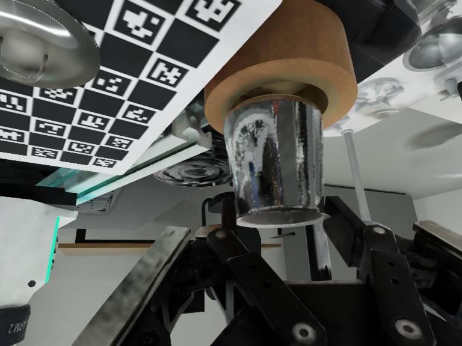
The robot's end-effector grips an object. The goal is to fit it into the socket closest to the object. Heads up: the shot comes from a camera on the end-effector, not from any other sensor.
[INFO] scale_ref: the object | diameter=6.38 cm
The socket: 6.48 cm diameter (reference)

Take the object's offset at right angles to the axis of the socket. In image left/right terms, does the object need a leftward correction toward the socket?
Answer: No

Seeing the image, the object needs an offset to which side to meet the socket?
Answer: The right

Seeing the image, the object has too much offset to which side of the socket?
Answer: The left

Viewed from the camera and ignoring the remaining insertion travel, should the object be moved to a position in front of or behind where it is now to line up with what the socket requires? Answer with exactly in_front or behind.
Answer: behind
